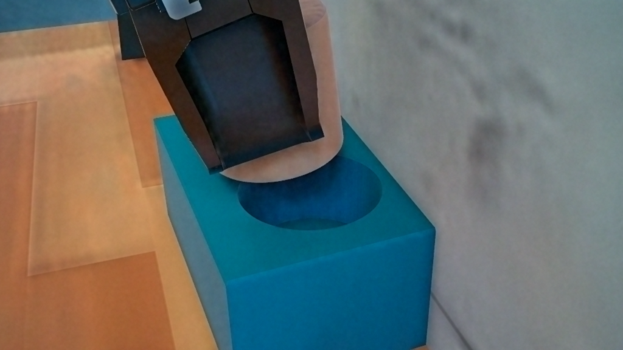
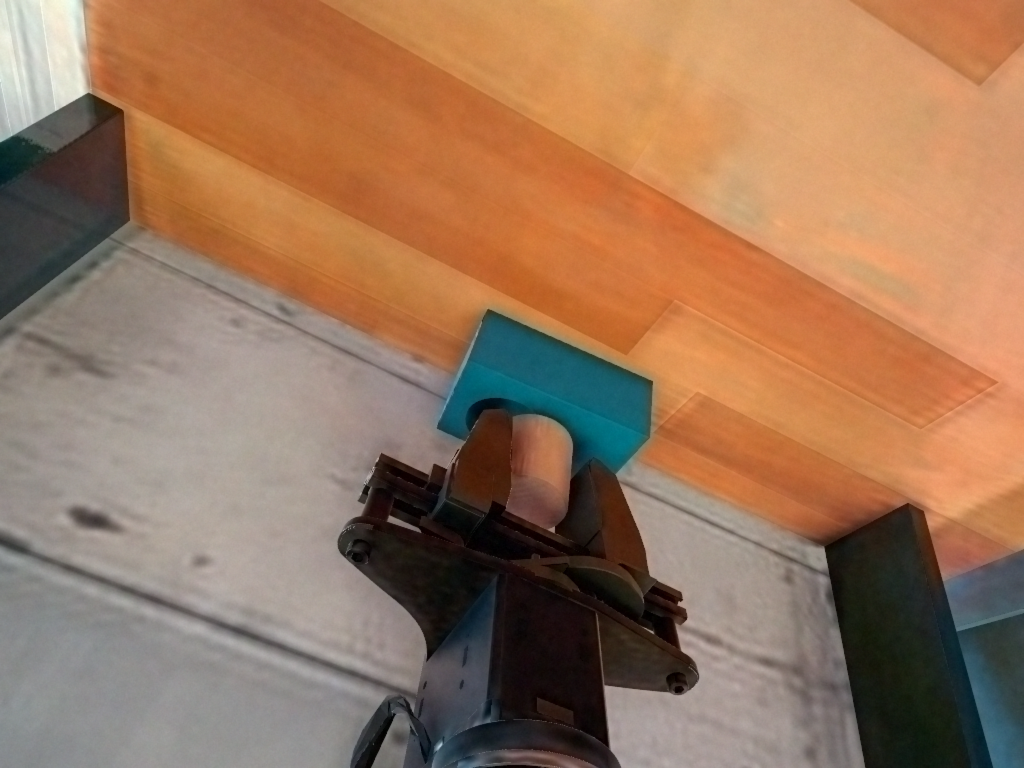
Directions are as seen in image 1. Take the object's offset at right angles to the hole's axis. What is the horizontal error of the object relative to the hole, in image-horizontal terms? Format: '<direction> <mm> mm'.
left 6.5 mm
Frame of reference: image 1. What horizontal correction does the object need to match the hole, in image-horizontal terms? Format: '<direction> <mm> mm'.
right 6.5 mm
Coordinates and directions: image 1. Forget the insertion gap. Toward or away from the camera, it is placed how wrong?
Too far away from the camera
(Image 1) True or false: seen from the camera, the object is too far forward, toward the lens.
False
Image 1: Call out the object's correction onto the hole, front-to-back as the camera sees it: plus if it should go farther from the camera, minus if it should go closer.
-9.7 mm
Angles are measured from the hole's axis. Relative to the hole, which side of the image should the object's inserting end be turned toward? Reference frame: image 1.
Left
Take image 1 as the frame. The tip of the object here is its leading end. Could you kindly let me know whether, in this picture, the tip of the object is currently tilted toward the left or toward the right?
The tip is tilted toward the right.
